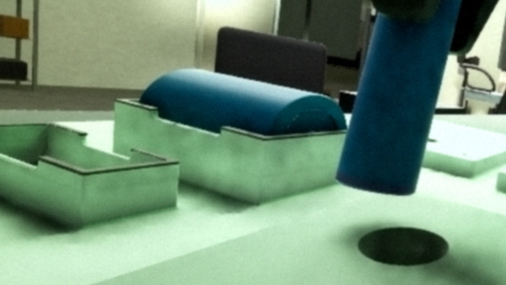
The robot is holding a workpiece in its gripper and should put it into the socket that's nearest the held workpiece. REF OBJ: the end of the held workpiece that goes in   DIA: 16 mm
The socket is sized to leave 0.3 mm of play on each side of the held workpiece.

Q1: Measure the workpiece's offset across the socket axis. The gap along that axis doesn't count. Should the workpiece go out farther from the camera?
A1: No
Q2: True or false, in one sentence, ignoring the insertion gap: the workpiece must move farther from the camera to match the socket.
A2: False, it must not move farther from the camera.
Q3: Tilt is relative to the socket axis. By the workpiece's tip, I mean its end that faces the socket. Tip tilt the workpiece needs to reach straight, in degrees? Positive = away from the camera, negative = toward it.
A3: +10°
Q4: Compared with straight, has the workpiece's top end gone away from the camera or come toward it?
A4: Away
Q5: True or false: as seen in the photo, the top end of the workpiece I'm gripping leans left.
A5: False
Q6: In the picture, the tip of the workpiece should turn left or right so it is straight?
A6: right
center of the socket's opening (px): (405, 243)
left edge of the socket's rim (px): (358, 242)
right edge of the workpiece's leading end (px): (414, 194)
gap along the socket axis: 8.1 mm
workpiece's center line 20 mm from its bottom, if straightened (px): (388, 93)
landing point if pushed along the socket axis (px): (371, 224)
